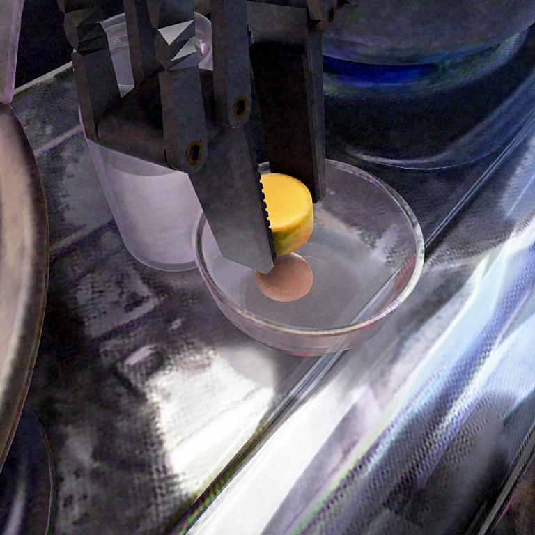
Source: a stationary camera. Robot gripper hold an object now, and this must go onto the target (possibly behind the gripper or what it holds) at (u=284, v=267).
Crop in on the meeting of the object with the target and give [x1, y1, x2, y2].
[210, 170, 370, 330]
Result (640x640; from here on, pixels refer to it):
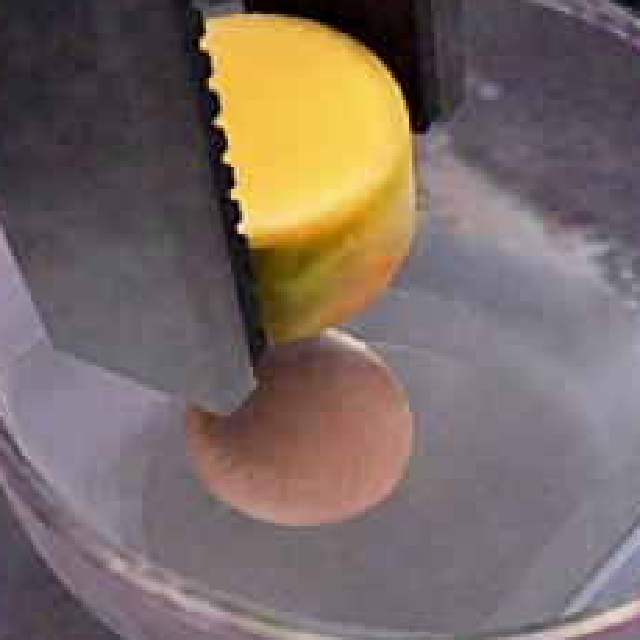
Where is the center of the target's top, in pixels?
[298, 389]
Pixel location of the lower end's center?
[257, 225]
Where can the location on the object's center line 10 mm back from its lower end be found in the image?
[250, 153]
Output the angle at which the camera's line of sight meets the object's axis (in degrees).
43
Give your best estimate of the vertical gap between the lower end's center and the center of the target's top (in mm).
22.7
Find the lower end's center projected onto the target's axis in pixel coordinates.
[303, 252]
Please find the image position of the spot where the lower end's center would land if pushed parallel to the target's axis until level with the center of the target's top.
[256, 362]
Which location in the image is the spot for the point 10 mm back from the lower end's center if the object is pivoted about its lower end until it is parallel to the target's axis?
[257, 156]
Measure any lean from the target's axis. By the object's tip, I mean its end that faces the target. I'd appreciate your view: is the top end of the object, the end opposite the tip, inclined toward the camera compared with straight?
No
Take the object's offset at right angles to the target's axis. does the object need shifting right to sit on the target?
yes
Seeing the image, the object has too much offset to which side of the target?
The left
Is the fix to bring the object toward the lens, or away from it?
Toward the lens, 3.5 mm.
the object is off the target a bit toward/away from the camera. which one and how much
away, 3.5 mm
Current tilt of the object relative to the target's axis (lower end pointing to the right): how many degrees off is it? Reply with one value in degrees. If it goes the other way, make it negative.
4
